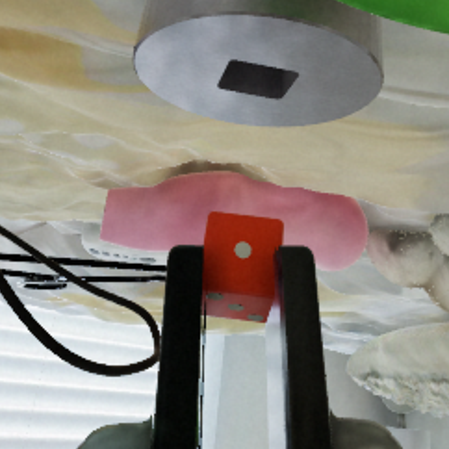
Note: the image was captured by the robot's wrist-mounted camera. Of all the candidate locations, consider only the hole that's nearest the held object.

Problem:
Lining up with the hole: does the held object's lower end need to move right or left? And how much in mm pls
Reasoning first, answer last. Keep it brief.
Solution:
Leading end at [243, 230], hole at [256, 80]
Gap along the axis ≈ 33.4 mm
Pushed straight in, it lands at [257, 84]
Its miss has a component of 1.4 px right
Scale that way ≈ 4.25 px/mm
Offset = 1.4 / 4.25 = 0.3 mm
=> 0.3 mm left
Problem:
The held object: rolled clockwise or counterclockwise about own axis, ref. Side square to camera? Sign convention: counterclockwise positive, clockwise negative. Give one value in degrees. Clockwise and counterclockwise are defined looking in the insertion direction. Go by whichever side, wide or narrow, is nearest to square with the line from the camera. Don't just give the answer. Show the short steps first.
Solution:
Across its leading end, its midline runs from [207, 225] to [280, 234]
Square to the camera, that would run from [207, 226] to [280, 233]
So it's rolled about 2° clockwise
=> -2
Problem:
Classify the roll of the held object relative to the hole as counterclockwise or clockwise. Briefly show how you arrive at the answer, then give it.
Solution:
Across its leading end, its midline runs from [207, 225] to [280, 234]
Matched to the hole, that would run from [208, 222] to [279, 237]
So it's rolled about 10° counterclockwise
=> Counterclockwise
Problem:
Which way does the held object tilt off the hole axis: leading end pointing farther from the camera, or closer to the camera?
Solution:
Farther
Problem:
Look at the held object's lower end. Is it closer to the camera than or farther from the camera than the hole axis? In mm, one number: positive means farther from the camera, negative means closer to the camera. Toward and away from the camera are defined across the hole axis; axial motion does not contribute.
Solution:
2.1
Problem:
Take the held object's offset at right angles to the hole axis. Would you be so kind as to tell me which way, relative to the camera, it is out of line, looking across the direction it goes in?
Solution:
Away from the camera
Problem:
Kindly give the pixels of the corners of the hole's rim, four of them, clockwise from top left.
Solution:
[229, 58], [301, 72], [280, 100], [215, 88]
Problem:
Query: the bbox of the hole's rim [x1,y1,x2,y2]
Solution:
[215, 58, 301, 100]
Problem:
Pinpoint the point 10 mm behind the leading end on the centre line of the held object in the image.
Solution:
[238, 278]
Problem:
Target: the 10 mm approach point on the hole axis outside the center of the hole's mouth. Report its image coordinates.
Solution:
[253, 120]
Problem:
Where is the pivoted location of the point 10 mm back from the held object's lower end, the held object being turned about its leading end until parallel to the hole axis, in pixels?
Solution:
[239, 281]
